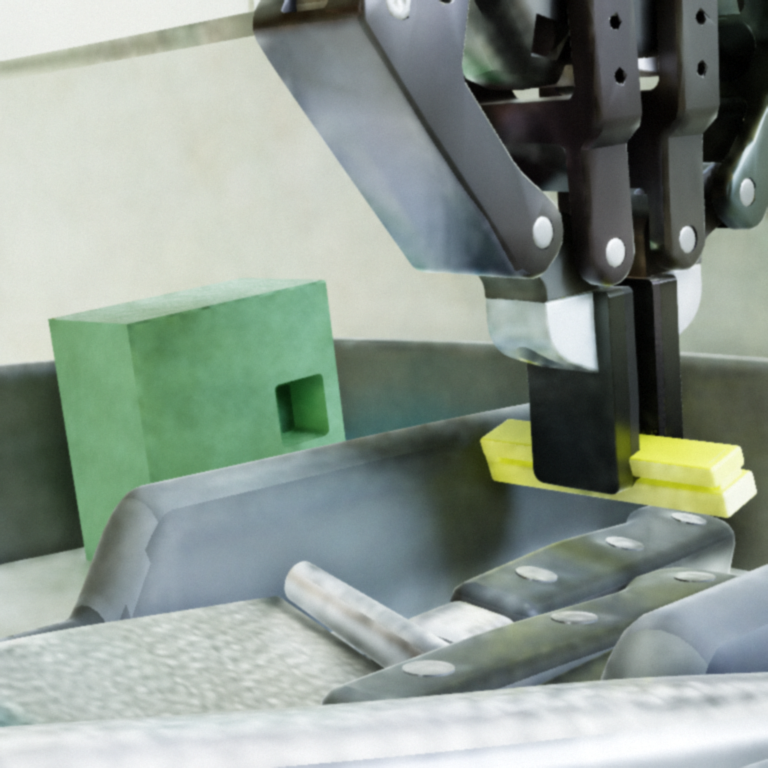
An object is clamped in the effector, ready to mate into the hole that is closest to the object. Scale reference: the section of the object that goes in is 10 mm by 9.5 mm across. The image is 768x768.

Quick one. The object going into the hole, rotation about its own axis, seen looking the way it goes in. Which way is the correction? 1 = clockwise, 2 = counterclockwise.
1
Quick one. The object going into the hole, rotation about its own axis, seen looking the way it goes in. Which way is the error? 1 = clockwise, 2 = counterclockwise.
2
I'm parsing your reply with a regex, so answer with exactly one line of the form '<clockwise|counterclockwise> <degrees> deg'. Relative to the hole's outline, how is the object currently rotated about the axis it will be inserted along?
counterclockwise 14 deg
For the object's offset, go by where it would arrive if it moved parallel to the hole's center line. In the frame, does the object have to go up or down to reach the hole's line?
It has to go up in the frame.
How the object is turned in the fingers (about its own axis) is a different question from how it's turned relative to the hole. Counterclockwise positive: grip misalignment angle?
+15°
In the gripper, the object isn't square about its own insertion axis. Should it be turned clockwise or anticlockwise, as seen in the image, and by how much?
clockwise, 15°
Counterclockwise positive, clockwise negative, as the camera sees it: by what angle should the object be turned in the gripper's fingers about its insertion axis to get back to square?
-15°
